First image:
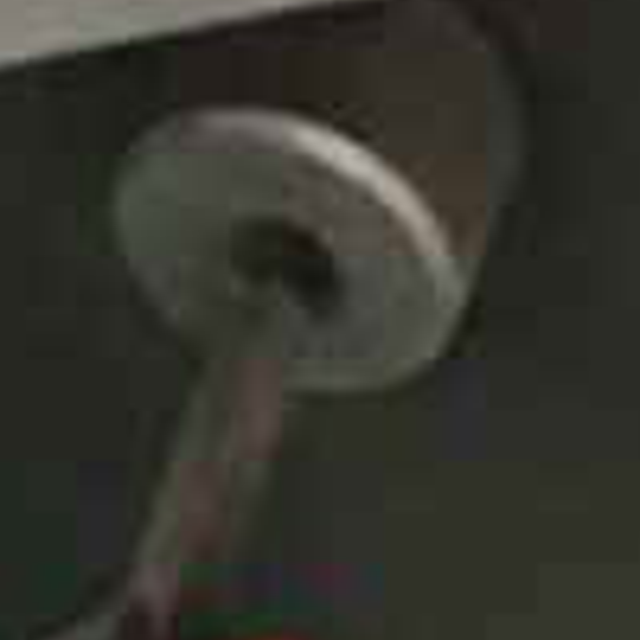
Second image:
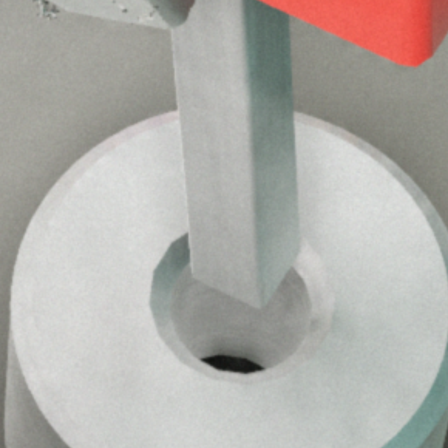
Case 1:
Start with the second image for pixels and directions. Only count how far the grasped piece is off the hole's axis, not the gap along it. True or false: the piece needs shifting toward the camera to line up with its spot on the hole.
True

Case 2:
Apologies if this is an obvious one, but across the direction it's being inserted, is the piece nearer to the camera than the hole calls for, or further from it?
further

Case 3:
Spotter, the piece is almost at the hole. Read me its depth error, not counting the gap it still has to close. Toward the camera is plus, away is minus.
-1.6 mm

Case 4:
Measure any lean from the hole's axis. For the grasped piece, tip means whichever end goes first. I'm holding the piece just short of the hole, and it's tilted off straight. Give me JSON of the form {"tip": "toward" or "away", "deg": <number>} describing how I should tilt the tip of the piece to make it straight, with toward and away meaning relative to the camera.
{"tip": "away", "deg": 5}

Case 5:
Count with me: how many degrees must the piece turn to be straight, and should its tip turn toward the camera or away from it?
5 degrees, away from the camera.

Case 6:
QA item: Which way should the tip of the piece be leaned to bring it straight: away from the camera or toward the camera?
The tip should be leaned 5° away from the camera.

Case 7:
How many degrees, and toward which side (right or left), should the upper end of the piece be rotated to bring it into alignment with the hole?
6° to the right

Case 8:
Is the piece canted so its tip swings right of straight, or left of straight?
Right

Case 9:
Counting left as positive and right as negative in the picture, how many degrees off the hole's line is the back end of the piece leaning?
6°
